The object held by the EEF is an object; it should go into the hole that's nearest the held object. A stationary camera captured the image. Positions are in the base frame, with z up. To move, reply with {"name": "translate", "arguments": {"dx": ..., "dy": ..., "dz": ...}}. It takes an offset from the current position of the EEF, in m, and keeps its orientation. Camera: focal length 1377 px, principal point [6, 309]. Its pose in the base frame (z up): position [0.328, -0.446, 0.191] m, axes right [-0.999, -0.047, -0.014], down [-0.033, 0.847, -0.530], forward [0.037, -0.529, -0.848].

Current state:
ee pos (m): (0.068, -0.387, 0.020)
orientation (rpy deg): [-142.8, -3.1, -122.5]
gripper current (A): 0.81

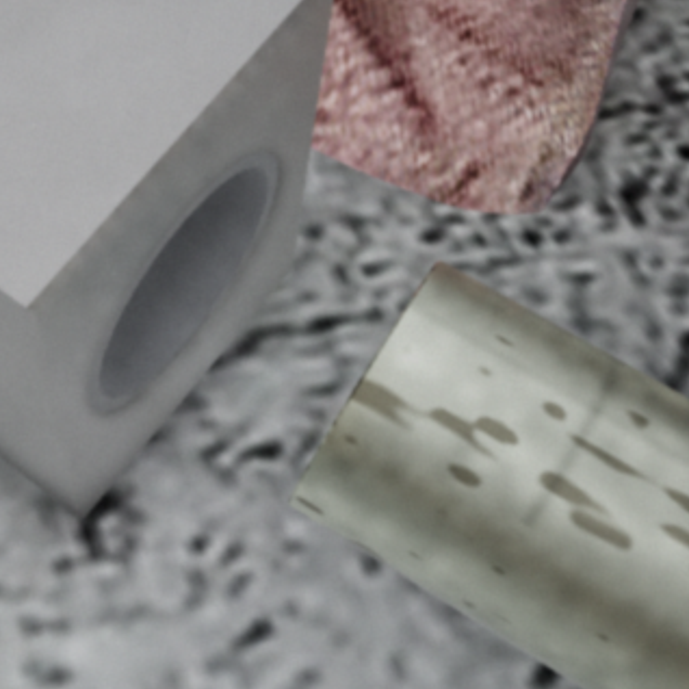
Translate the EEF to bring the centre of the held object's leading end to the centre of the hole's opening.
{"name": "translate", "arguments": {"dx": 0.020, "dy": -0.015, "dz": -0.003}}
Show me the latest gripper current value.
0.81 A
